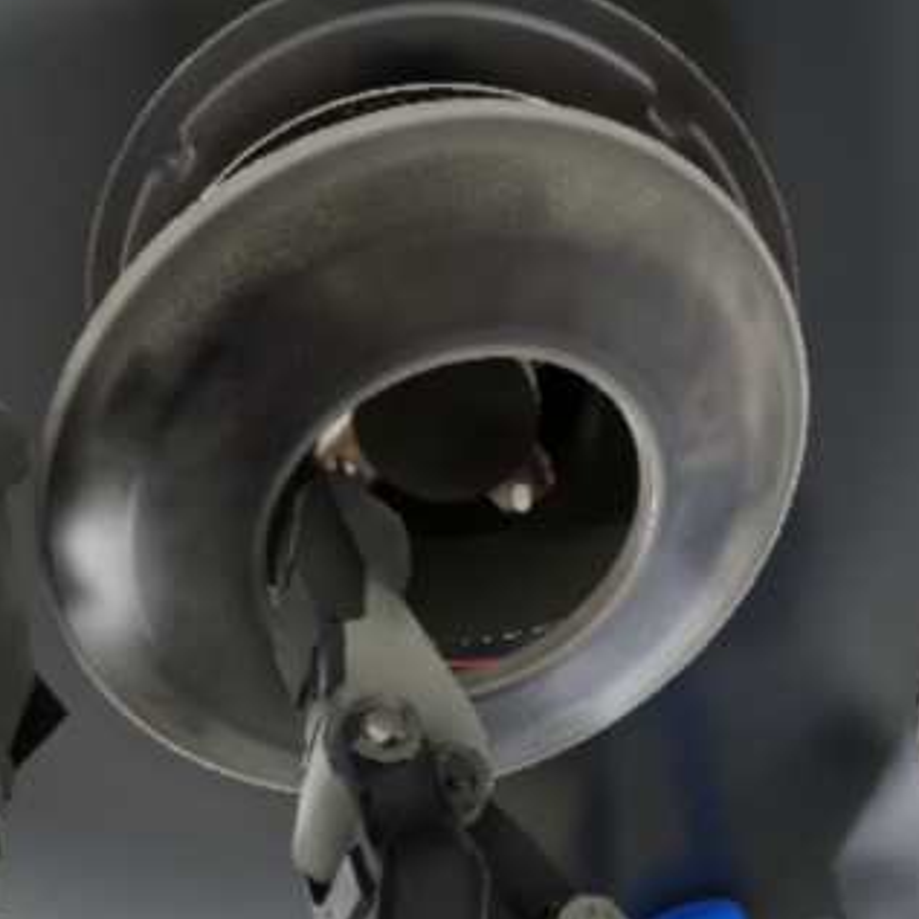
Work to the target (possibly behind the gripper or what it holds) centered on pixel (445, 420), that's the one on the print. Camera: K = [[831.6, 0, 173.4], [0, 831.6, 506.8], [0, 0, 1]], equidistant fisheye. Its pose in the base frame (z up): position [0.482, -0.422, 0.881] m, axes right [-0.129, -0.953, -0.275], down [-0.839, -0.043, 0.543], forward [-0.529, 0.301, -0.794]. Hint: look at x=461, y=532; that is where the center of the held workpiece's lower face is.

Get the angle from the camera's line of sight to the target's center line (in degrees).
27.0
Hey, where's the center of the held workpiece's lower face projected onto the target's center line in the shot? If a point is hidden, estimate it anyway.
x=445, y=539
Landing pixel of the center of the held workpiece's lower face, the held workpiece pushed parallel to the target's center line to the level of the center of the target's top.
x=458, y=414
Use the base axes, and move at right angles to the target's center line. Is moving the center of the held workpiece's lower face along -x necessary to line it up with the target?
Yes
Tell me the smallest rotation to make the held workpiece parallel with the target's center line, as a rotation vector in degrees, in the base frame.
[-17, 2, 0]
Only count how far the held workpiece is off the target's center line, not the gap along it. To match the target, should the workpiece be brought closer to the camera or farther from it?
Farther
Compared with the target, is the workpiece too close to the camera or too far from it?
Too close
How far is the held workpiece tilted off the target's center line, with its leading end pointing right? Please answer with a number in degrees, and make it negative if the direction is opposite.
-16.6
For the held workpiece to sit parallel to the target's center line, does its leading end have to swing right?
Yes
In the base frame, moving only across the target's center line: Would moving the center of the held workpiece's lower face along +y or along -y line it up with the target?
+y
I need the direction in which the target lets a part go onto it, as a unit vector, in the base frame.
[0.00, 0.00, -1.00]
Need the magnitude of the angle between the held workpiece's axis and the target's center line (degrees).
16.9
